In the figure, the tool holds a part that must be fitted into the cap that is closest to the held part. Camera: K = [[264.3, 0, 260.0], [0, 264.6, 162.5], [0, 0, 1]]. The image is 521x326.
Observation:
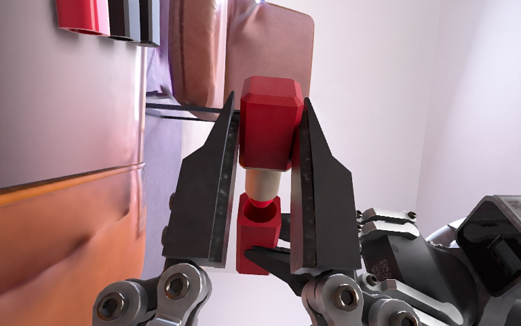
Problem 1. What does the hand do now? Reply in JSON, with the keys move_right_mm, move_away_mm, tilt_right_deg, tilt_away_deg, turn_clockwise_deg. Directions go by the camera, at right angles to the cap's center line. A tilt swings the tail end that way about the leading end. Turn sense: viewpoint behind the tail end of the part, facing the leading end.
{"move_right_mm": 0.1, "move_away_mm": -1.9, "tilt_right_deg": 0, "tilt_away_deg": -1, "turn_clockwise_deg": 0}
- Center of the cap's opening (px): [259, 208]
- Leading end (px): [260, 202]
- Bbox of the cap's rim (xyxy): [242, 196, 276, 223]
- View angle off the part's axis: 42 degrees
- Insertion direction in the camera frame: [-0.07, 0.76, 0.64]
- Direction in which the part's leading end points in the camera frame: [-0.07, 0.77, 0.63]
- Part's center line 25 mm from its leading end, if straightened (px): [264, 163]
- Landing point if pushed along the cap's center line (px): [259, 205]
